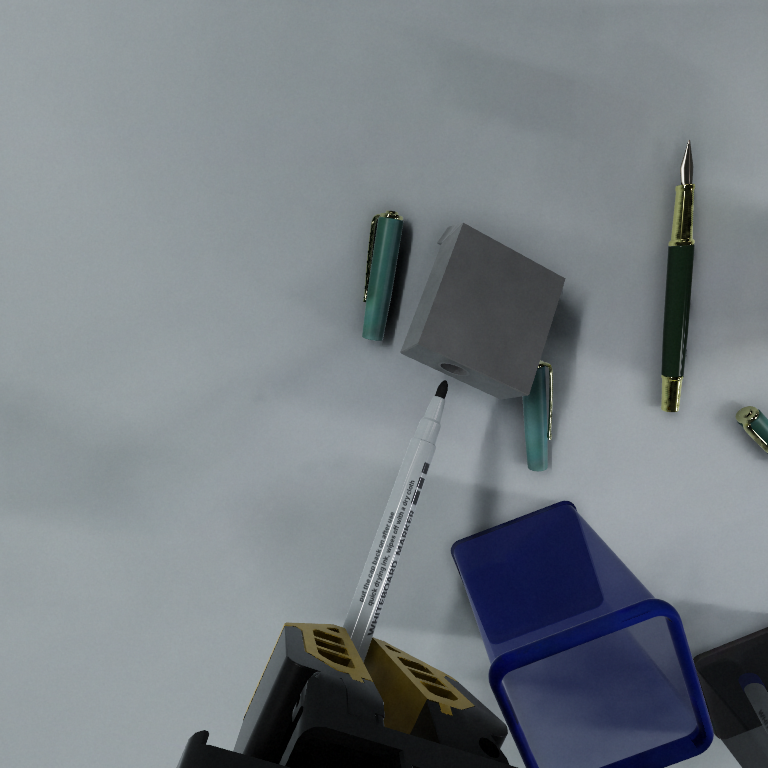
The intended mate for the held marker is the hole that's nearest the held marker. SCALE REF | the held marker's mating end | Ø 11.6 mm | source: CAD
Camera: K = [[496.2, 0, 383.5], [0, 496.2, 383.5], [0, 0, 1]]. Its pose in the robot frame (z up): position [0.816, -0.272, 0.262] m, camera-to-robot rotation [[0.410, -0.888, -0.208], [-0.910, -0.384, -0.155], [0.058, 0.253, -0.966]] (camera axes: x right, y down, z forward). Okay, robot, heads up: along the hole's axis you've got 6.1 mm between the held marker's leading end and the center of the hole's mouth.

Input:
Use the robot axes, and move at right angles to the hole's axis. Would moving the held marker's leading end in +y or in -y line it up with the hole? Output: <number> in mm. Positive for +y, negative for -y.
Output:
-2
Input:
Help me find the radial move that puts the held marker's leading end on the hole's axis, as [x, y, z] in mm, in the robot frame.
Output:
[0.2, -1.7, 0.4]
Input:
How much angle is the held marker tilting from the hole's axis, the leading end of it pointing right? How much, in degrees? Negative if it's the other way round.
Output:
0
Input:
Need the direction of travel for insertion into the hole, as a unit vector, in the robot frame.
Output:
[0.91, 0.00, -0.41]
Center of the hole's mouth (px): (453, 369)
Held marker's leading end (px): (445, 380)
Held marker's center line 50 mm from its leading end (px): (407, 489)
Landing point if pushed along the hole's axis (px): (450, 368)
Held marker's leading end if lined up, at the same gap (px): (449, 381)
